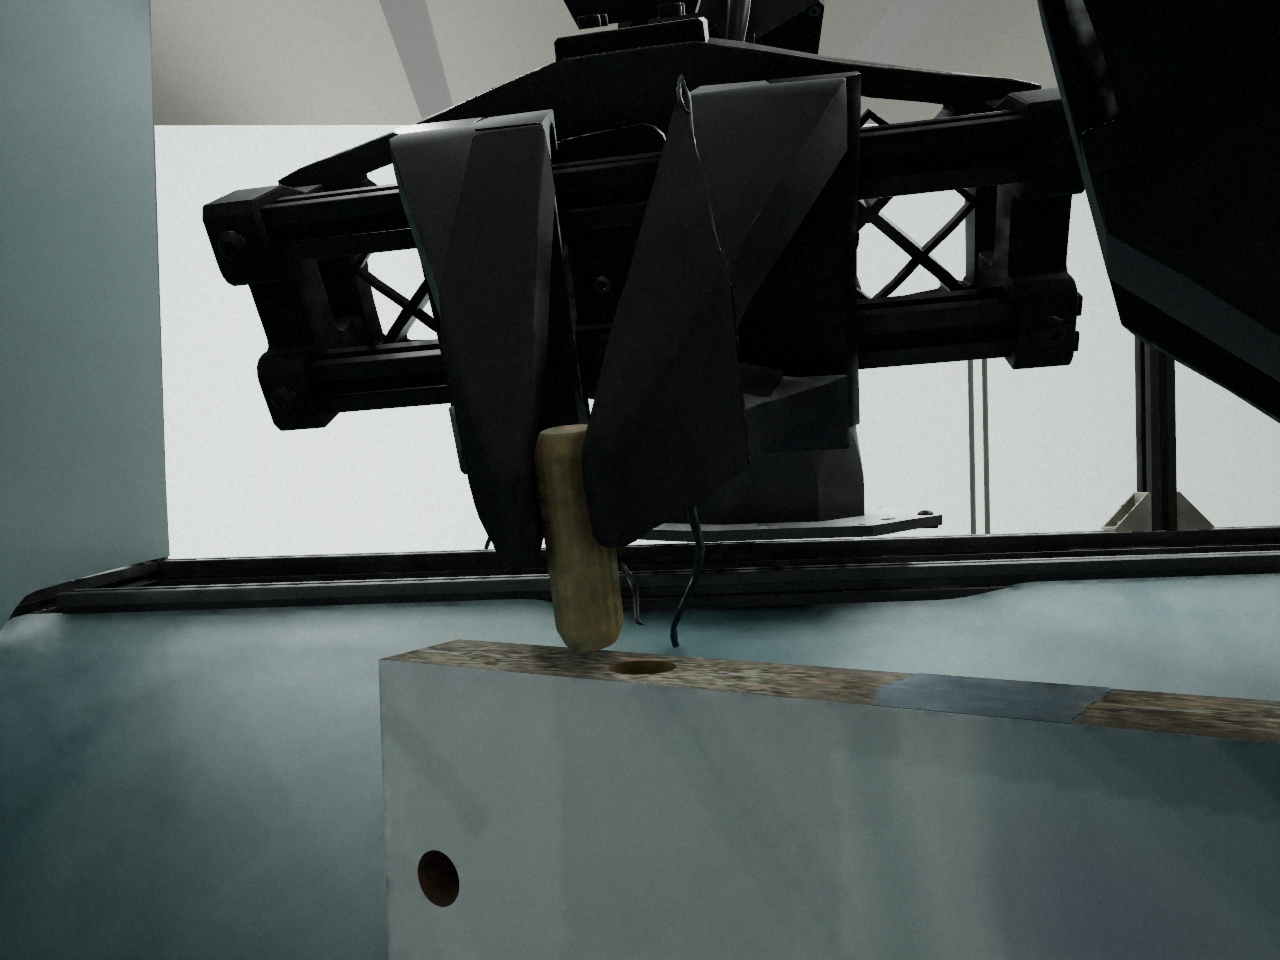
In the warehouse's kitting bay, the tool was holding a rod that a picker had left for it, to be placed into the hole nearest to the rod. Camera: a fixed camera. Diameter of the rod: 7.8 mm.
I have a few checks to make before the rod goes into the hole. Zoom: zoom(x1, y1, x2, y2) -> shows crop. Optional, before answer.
zoom(410, 370, 780, 740)
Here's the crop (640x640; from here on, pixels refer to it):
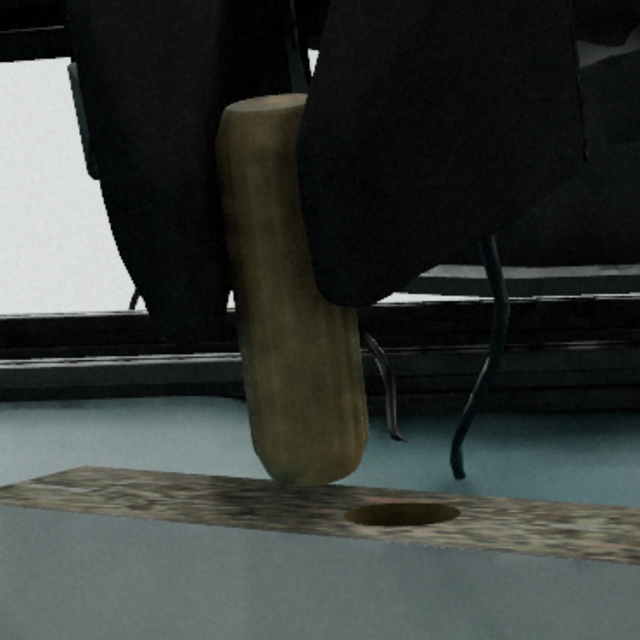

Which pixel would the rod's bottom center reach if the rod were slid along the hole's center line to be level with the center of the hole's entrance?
(316, 527)

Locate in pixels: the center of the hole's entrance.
(401, 515)

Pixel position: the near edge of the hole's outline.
(403, 528)

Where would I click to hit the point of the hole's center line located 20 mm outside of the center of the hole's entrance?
(394, 221)

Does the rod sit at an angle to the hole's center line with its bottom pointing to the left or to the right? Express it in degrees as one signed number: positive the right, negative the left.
5

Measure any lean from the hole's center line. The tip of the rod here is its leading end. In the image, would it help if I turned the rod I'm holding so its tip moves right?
No

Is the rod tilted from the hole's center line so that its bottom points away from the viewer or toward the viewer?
Away

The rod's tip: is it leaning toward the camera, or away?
away

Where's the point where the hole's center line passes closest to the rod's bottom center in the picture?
(400, 459)

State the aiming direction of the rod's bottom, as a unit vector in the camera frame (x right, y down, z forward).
[0.10, 0.97, 0.21]

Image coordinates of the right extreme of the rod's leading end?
(368, 464)

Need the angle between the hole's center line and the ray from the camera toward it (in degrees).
78

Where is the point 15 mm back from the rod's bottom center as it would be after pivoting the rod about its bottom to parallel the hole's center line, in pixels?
(309, 243)

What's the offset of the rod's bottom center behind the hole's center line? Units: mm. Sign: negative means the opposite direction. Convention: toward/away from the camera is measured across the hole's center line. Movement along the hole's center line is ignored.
-2.7

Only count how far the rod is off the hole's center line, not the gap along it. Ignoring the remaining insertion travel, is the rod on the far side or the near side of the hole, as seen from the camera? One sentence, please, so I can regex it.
It is on the near side.

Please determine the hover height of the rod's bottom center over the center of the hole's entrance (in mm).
3.8

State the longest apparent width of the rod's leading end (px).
108

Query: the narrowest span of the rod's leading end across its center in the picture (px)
40

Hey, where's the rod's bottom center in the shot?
(314, 469)
